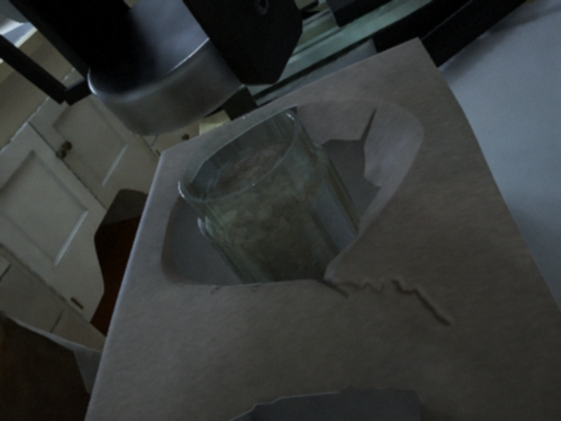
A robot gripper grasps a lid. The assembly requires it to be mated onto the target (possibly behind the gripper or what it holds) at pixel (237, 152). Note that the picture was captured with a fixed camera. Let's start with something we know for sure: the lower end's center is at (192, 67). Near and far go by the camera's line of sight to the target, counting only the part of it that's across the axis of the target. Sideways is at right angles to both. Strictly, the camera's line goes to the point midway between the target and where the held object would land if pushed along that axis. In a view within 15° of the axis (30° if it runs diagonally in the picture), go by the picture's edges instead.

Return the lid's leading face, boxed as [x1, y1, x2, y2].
[121, 4, 271, 137]
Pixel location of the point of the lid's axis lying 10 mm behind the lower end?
(168, 36)
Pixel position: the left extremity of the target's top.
(178, 191)
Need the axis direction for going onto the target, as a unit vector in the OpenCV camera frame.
[0.45, 0.68, 0.58]
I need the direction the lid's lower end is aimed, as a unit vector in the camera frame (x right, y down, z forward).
[0.46, 0.54, 0.71]
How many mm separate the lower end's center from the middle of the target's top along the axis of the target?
26.0 mm
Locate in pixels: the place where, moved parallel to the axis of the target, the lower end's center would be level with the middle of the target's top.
(243, 145)
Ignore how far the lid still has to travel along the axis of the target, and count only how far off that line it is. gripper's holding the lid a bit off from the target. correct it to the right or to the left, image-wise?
to the left
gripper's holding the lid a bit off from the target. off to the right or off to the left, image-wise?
to the right
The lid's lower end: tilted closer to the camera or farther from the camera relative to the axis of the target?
Farther
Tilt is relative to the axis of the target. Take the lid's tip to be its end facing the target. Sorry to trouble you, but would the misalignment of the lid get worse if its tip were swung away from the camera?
Yes
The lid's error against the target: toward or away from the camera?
Away
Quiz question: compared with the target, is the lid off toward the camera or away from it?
Away from it
